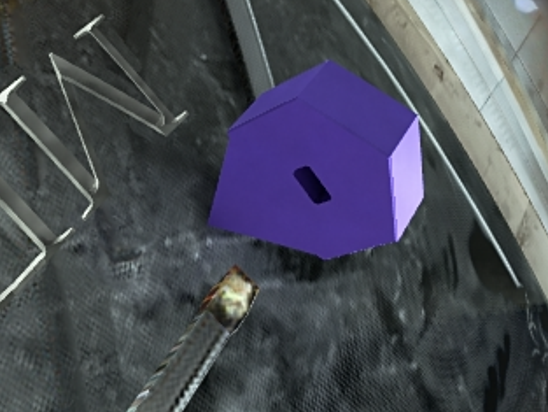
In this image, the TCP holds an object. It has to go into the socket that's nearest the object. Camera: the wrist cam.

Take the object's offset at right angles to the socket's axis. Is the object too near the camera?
Yes
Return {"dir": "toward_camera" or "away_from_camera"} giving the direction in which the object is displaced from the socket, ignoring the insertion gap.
{"dir": "toward_camera"}
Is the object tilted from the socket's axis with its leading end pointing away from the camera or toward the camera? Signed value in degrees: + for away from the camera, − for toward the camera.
-8
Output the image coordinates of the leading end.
(247, 276)
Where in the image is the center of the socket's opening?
(311, 185)
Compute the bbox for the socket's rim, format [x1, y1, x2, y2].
[290, 164, 333, 205]
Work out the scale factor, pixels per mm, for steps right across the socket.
5.0
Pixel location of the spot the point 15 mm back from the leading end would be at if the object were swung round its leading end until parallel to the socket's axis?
(204, 334)
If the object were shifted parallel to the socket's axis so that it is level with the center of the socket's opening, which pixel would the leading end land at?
(323, 173)
